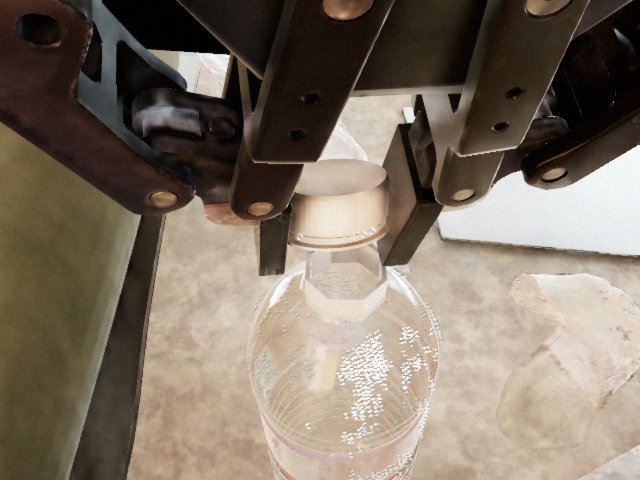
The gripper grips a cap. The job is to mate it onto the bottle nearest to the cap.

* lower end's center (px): (333, 226)
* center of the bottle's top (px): (346, 266)
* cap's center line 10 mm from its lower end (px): (331, 190)
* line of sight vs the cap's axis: 65 degrees
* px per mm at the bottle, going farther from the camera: 2.8
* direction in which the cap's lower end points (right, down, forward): [0.06, 0.89, 0.45]
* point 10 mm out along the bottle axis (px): (347, 243)

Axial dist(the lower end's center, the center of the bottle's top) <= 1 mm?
no
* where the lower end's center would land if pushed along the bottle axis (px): (332, 269)

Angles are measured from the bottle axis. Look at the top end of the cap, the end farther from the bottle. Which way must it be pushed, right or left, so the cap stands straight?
Right

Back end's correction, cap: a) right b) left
a

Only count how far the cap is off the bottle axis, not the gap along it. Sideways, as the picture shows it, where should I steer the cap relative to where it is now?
Further right

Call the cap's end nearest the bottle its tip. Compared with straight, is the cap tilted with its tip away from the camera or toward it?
It's tilted with its tip toward the camera.

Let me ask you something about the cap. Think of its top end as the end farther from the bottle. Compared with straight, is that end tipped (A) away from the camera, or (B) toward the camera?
A

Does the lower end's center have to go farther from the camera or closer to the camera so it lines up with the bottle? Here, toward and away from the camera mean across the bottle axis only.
farther

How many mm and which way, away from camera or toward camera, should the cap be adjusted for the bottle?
1.2 mm away from the camera.
